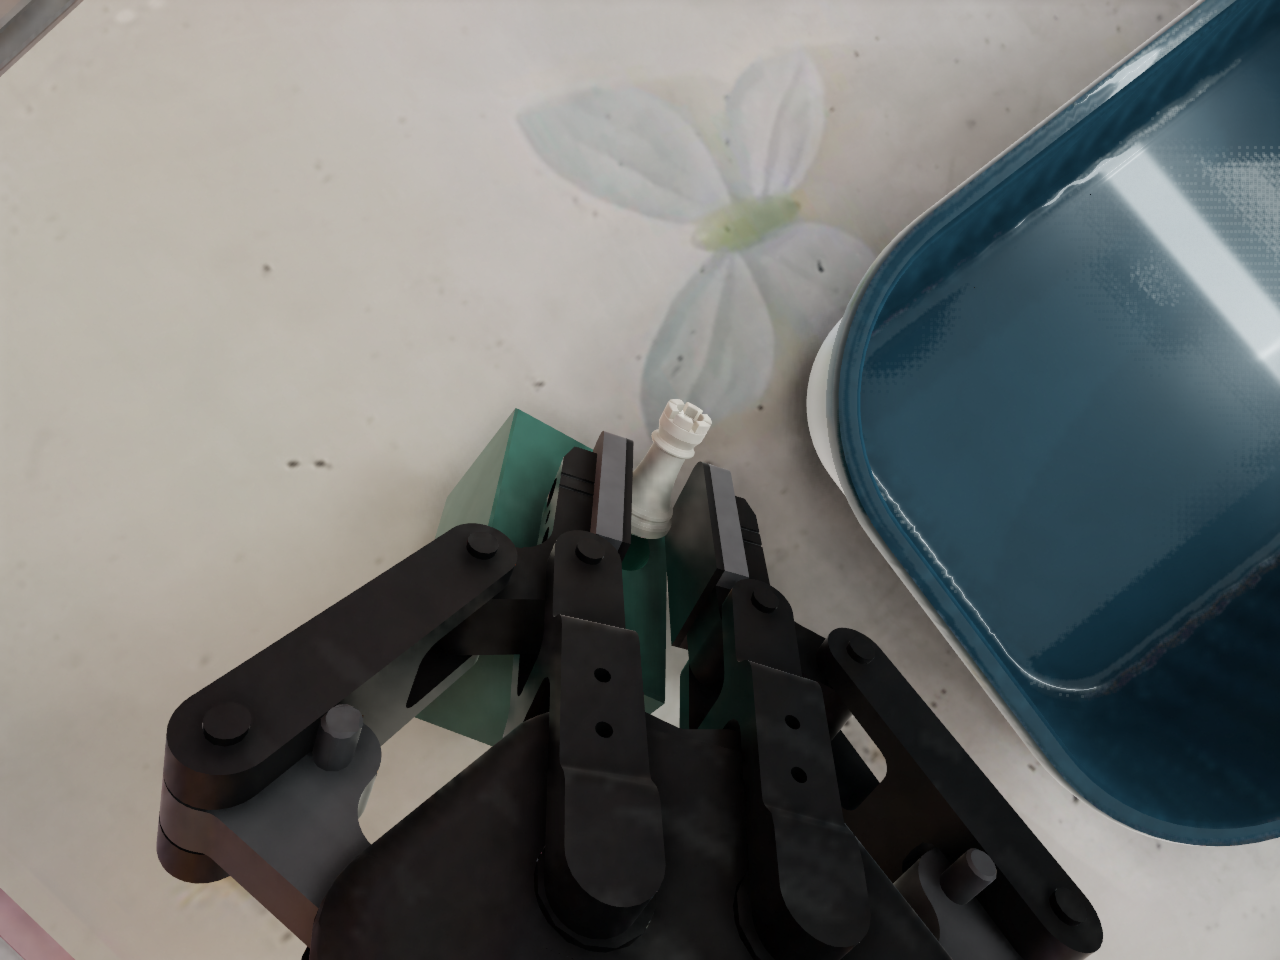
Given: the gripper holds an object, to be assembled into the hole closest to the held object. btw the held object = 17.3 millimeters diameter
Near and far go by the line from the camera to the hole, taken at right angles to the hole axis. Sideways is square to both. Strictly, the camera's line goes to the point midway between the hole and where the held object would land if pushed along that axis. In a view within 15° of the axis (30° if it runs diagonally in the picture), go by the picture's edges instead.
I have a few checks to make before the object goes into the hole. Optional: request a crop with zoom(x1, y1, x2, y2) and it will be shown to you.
zoom(520, 370, 770, 620)
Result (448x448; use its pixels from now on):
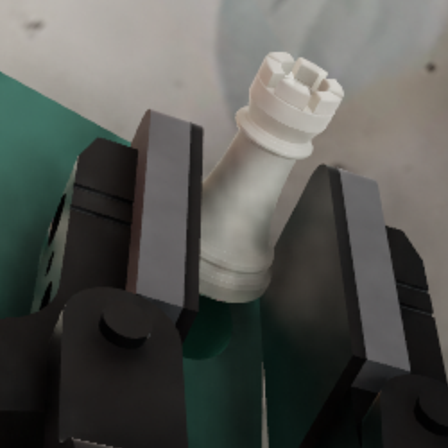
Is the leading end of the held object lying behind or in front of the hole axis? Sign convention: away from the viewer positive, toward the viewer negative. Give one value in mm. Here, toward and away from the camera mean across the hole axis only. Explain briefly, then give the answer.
Leading end at [203, 262], hole at [172, 297]
Gap along the axis ≈ 5.4 mm
Pushed straight in, it lands at [179, 286]
Its miss has a component of 12.4 px away from the viewer
Scale that way ≈ 4.77 px/mm
Offset = 12.4 / 4.77 = 2.6 mm
=> 2.6
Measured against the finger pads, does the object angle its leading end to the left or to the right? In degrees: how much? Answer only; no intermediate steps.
left, 4°
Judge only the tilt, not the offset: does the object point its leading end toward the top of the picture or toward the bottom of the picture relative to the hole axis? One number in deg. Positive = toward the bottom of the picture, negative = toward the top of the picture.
14
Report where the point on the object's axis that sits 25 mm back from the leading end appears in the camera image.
[291, 101]
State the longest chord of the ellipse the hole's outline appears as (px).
146 px
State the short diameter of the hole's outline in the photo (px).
90 px
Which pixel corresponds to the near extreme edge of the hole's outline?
[139, 330]
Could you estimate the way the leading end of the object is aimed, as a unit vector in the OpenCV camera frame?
[-0.43, 0.79, 0.44]
